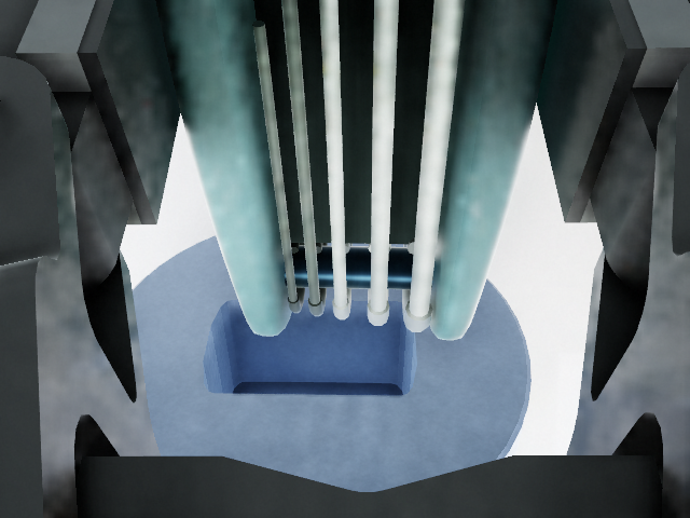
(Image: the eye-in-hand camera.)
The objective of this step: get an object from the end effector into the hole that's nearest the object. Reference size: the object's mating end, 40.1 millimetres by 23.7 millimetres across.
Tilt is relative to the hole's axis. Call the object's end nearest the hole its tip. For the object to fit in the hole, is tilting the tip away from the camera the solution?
No

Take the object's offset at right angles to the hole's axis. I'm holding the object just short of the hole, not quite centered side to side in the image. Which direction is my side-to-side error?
Rightward.

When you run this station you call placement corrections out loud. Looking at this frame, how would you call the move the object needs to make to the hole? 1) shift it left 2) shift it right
1

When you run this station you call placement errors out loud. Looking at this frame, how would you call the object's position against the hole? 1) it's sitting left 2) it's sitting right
2

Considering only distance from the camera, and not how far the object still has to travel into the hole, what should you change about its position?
Move it farther from the camera
